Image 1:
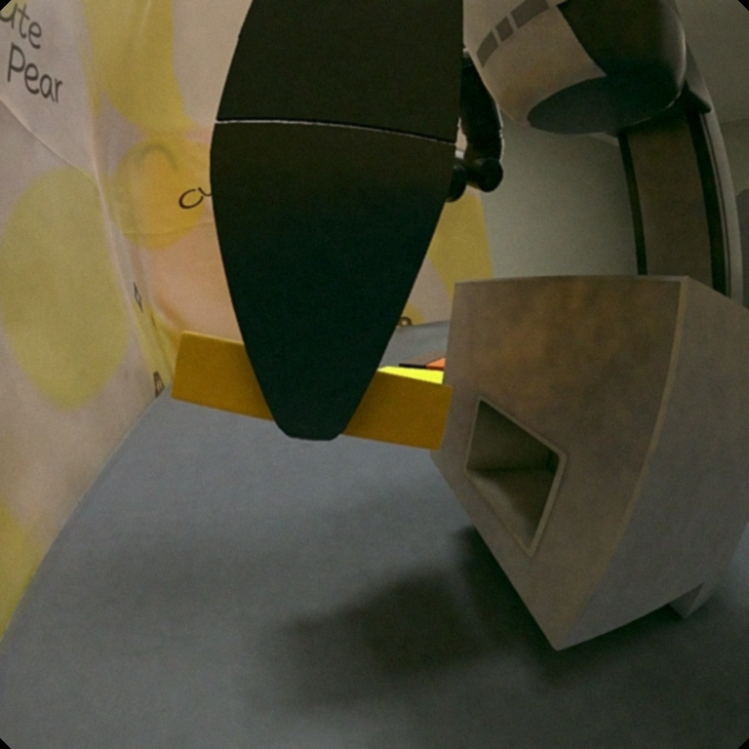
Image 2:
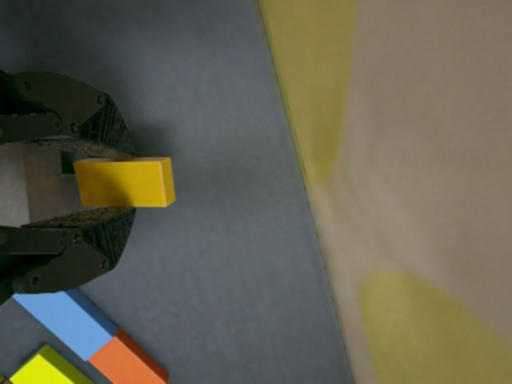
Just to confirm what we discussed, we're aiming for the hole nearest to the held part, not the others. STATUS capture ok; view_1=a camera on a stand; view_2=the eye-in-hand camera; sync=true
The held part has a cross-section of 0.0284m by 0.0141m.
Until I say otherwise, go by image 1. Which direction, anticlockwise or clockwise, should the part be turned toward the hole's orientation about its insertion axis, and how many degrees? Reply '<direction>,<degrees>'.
clockwise,11
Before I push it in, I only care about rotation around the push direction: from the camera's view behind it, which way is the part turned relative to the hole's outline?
Counterclockwise
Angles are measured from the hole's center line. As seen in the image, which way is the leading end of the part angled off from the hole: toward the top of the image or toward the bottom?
bottom
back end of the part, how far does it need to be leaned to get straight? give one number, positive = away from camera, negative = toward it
+2°
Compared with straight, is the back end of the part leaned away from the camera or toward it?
Toward the camera
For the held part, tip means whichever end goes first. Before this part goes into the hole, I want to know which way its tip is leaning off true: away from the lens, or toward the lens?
Away from the lens
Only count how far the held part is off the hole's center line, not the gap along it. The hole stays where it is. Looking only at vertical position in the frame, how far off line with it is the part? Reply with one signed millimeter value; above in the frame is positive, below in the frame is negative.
+11.9 mm
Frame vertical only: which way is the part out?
Toward the top
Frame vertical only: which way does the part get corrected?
Toward the bottom
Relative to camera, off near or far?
Far
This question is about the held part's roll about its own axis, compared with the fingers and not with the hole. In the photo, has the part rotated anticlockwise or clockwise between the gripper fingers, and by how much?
It has rotated 14° anticlockwise between the fingers.
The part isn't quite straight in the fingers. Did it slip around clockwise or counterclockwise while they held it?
It slipped around counterclockwise, 14 degrees.
